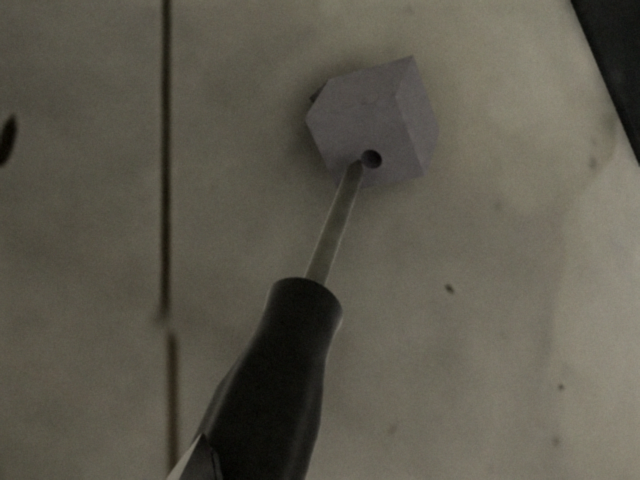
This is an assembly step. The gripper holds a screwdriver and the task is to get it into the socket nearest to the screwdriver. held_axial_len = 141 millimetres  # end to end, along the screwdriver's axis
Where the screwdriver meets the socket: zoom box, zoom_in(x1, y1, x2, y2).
zoom_in(310, 140, 410, 240)
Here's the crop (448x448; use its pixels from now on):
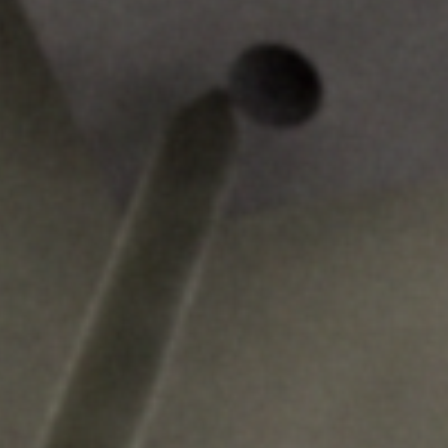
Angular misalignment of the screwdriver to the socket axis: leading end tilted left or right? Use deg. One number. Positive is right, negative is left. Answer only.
-2
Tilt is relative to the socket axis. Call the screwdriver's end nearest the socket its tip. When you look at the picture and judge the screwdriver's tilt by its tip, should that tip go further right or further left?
The tip should go further right.
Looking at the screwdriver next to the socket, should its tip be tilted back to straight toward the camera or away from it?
Its tip should be tilted back toward the camera.
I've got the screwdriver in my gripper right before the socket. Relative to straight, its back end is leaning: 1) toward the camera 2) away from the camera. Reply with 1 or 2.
1
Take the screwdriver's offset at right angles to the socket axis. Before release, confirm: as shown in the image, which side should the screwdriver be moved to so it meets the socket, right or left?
Right
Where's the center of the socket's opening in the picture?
(274, 86)
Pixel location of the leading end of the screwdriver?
(218, 94)
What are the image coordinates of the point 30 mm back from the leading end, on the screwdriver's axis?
(120, 358)
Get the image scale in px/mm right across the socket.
15.6
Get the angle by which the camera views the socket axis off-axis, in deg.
34°
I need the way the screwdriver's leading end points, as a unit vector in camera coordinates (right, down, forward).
[0.23, -0.58, 0.78]
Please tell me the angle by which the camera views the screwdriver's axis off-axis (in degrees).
31°
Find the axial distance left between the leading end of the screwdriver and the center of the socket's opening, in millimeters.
3.0 mm
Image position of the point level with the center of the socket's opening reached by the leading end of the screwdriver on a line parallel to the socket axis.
(229, 70)
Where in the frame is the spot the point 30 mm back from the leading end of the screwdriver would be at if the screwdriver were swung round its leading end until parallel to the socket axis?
(88, 375)
